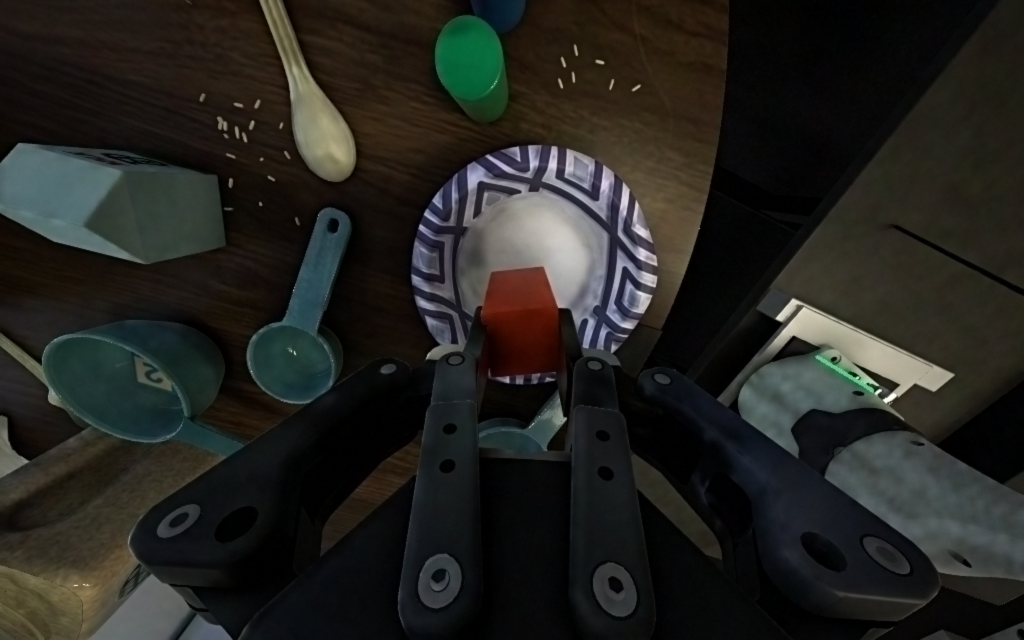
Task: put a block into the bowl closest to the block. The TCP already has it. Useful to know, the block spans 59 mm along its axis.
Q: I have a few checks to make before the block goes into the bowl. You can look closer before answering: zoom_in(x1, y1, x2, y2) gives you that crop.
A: zoom_in(270, 60, 670, 460)
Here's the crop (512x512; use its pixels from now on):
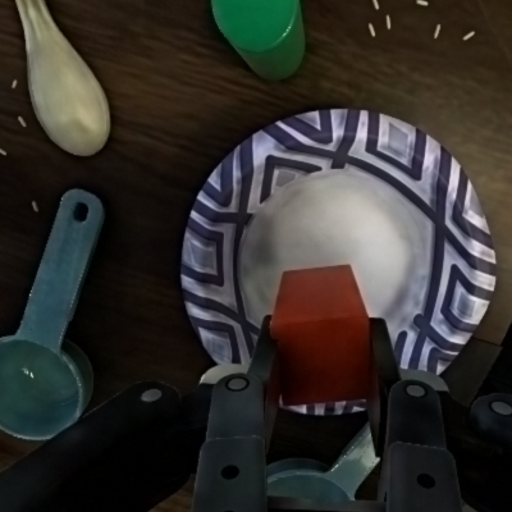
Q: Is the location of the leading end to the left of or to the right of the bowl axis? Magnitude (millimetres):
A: 7.1 mm left
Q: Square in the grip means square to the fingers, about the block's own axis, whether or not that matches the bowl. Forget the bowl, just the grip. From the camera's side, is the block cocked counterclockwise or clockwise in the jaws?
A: counterclockwise
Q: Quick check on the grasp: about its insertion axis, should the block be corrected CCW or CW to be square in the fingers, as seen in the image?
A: CW
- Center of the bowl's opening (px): (334, 285)
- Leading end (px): (319, 299)
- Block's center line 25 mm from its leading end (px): (321, 321)
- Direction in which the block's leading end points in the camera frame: [0.00, -0.41, 0.91]
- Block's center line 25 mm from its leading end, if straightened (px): (319, 321)
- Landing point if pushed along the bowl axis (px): (320, 285)
